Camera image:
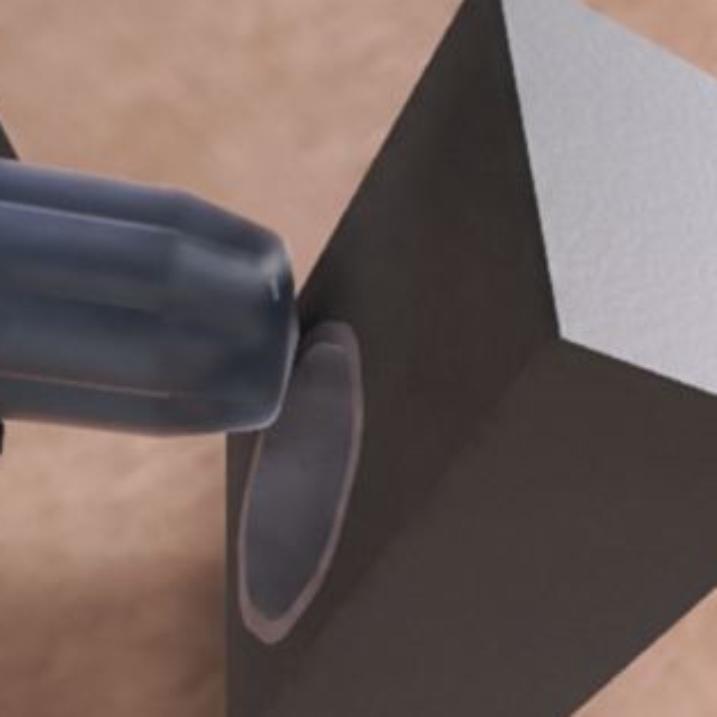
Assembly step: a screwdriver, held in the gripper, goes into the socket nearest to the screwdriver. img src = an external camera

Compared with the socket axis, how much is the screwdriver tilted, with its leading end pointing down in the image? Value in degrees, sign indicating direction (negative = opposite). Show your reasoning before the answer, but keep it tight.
Leading end at (299, 335)
20 mm back along its center line: (113, 308)
If it were straight, that would be at (120, 277)
The difference has a component of 29.6 px down in the image
At about 9.11 px/mm, that's 29.6 / 9.11 = 3.2 mm
Its rear end leans asin(3.2 / 20) = 9° that way, so its leading end points up in the image
So: -9
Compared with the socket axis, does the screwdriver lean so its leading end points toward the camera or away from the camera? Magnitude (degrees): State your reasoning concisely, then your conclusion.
If it were straight, the screwdriver would be seen about 74° from end-on
It's seen about 87° from end-on
Its rear end leans 87 - 74 = 13° away from the camera, so its leading end points toward the camera
So: 13 degrees toward
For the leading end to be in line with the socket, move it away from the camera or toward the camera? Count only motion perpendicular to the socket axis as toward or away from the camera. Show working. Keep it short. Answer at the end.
Leading end at (299, 335), socket at (294, 480)
Gap along the axis ≈ 2.0 mm
Pushed straight in, it lands at (315, 340)
Its miss has a component of 14.0 px away from the camera
Scale that way ≈ 2.61 px/mm
Offset = 14.0 / 2.61 = 5.4 mm
So: toward
